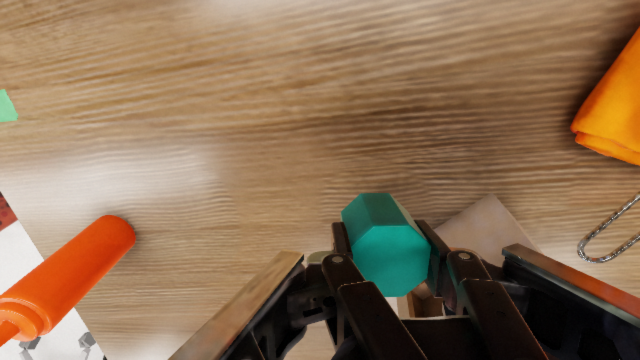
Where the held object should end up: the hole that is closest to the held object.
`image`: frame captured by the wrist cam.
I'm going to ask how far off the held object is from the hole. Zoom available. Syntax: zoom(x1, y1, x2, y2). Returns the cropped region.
zoom(320, 140, 540, 360)
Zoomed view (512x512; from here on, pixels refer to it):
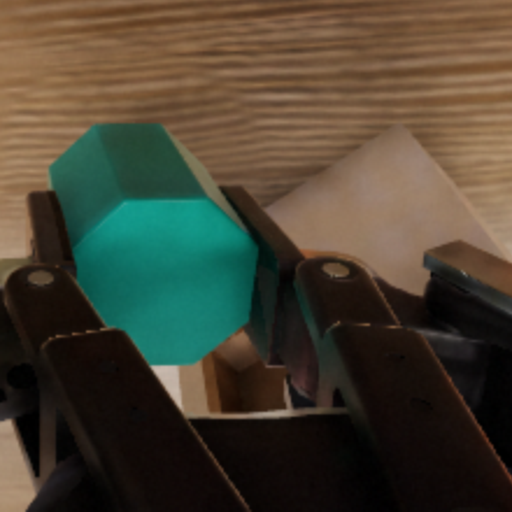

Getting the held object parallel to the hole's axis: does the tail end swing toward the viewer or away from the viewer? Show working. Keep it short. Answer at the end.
Leading end at (195, 285)
30 mm back along its center line: (105, 202)
If it were straight, that would be at (105, 199)
The difference has a component of 1.6 px toward the viewer
At about 1.9 px/mm, that's 1.6 / 1.9 = 0.8 mm
Its tail end leans asin(0.8 / 30) = 2° that way, so its leading end points away from the viewer
Answer: away

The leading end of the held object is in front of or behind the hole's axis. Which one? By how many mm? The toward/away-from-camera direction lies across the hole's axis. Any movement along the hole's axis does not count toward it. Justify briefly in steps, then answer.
Leading end at (195, 285), hole at (292, 379)
Gap along the axis ≈ 33.0 mm
Pushed straight in, it lands at (287, 373)
Its miss has a component of 7.6 px away from the viewer
Scale that way ≈ 3.24 px/mm
Offset = 7.6 / 3.24 = 2.3 mm
Answer: 2.3 mm behind

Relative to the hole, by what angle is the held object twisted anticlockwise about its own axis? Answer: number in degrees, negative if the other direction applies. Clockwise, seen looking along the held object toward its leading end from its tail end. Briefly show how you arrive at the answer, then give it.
Across its leading end, its midline runs from (165, 311) to (227, 259)
Matched to the hole, that would run from (163, 306) to (229, 264)
So it's rolled about 11° anticlockwise
Answer: 11

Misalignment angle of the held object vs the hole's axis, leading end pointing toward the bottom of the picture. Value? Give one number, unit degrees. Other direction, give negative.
-1

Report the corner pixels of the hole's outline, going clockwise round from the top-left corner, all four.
(211, 349), (341, 274), (405, 420), (235, 500)

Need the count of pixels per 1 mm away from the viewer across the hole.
3.3

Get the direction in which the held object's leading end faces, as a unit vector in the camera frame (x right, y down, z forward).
[0.71, 0.66, 0.23]

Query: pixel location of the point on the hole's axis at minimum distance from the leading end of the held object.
(199, 290)

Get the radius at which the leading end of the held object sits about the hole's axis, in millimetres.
2.4
